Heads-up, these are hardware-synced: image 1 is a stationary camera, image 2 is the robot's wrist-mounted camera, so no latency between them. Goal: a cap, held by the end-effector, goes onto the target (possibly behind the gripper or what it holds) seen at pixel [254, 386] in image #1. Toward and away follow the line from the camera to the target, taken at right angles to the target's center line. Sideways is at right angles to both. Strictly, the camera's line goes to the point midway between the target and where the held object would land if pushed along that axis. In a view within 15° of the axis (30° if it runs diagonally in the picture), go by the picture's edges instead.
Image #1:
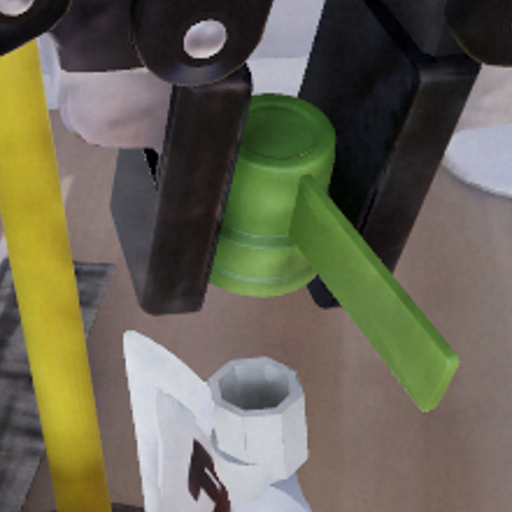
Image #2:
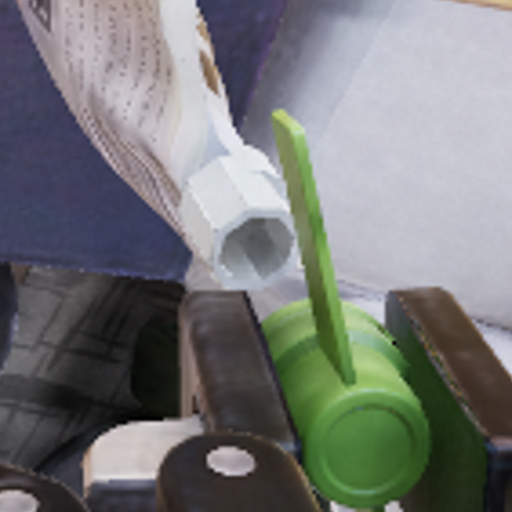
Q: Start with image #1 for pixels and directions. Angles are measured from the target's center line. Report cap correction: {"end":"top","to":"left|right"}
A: {"end":"top","to":"left"}
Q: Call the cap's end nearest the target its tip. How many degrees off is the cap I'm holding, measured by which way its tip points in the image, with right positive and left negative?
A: -10°
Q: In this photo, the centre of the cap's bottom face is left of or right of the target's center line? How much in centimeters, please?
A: Right, 0.11 cm
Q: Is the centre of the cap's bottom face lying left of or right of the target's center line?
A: Right
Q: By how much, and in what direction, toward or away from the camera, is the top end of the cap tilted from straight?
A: 15° toward the camera
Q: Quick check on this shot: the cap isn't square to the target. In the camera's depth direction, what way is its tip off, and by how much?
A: Away from the camera, 15°
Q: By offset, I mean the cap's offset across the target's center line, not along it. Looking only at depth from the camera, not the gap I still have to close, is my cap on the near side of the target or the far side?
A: It's on the far side.
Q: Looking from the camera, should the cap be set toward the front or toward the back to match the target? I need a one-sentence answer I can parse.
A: It should be set toward the front.
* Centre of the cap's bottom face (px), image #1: (250, 242)
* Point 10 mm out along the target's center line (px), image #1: (249, 329)
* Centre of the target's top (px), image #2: (256, 249)
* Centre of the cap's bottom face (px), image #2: (314, 374)
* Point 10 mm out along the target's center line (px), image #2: (285, 296)
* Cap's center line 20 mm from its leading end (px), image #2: (370, 451)
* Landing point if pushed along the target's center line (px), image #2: (245, 257)
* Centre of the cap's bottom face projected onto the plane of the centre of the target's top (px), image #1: (262, 379)
